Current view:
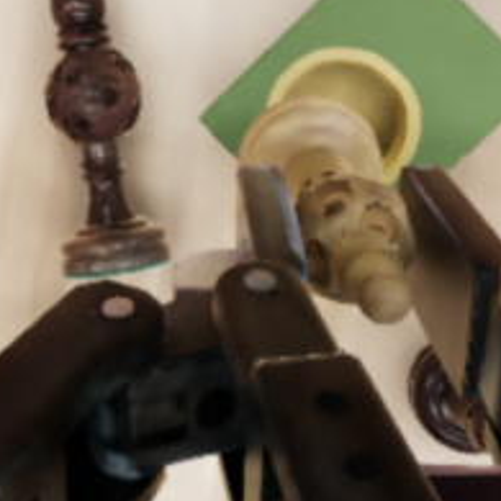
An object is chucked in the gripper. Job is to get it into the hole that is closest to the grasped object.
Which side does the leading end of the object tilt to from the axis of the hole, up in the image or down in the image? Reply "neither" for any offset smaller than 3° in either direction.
up
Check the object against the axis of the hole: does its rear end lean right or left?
right
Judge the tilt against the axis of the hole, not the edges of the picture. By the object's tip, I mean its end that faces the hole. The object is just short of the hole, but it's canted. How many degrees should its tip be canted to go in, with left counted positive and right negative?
-8°
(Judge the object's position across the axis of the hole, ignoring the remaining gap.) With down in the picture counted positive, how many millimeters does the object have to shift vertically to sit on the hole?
-7 mm
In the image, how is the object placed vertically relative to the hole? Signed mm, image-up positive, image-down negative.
-7 mm
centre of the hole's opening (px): (341, 123)
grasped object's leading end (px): (306, 161)
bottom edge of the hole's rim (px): (341, 187)
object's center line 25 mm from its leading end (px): (330, 205)
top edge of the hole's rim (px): (342, 58)
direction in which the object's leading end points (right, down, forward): [0.01, -0.25, 0.97]
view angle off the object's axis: 21°
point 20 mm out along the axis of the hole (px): (348, 127)
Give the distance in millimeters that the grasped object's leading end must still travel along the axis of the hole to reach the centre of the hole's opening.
Can't tell exactly from nearly end-on: roughly 20 to 43 mm. A look from the side would help.
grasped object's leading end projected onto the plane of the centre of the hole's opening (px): (303, 151)
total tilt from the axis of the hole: 16°
